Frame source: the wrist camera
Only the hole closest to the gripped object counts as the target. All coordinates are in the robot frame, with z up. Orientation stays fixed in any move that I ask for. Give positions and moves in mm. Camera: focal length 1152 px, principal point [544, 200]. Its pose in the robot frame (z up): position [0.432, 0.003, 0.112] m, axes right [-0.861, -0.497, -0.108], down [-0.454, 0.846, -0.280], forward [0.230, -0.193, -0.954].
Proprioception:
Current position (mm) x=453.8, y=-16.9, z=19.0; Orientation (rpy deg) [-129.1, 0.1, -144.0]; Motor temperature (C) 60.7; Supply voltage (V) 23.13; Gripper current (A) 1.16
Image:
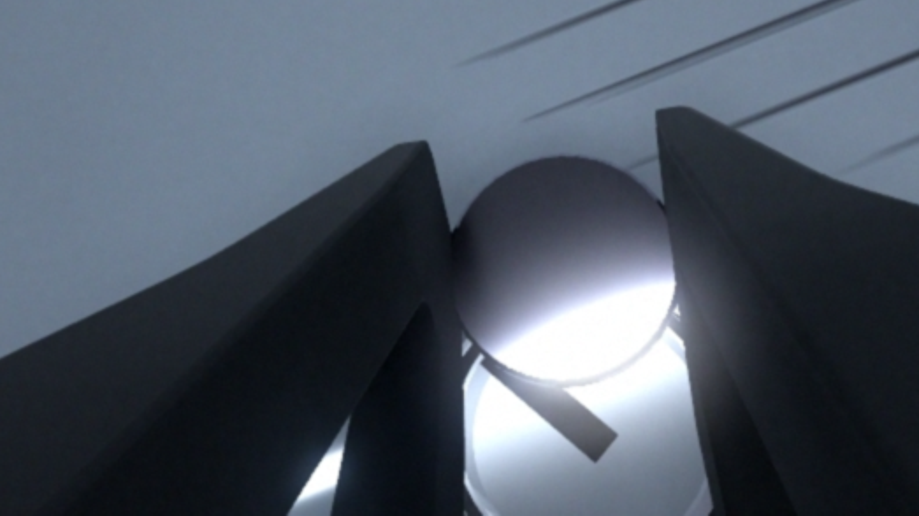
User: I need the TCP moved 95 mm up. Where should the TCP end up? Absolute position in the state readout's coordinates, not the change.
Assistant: x=453.8, y=-16.9, z=114.0
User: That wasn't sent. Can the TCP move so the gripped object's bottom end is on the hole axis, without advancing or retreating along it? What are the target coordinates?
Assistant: x=446.4, y=-6.5, z=19.0
